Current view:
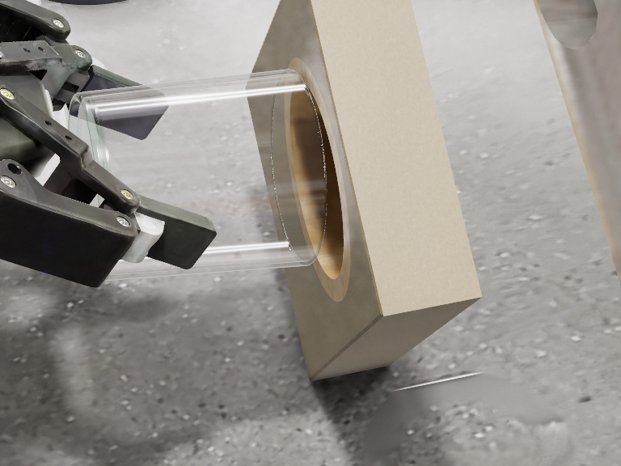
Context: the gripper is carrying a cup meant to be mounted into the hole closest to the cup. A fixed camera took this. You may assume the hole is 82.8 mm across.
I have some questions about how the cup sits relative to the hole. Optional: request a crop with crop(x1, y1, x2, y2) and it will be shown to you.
crop(60, 0, 430, 370)
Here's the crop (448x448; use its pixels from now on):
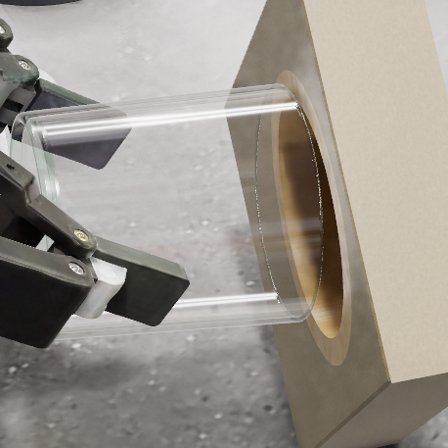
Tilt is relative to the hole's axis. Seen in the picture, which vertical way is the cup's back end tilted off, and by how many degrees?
Up, 4°
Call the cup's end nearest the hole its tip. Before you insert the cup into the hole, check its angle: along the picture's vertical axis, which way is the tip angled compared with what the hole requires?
Down
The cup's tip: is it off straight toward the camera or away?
Away, by 4°.
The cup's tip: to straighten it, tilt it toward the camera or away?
Toward, by 4°.
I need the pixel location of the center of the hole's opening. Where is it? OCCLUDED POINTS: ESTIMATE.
(309, 218)
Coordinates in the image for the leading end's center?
(290, 202)
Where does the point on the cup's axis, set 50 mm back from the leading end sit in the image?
(146, 216)
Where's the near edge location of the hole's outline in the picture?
(335, 214)
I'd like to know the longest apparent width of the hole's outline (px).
243 px
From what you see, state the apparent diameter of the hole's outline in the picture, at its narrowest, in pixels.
50 px
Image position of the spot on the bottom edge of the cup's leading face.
(302, 321)
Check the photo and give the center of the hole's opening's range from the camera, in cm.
72.4 cm
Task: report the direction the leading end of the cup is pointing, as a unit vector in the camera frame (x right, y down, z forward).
[0.96, -0.10, 0.27]
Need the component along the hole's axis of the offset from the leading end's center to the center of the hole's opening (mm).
5.5 mm
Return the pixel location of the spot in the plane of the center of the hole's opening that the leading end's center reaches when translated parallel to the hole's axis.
(306, 200)
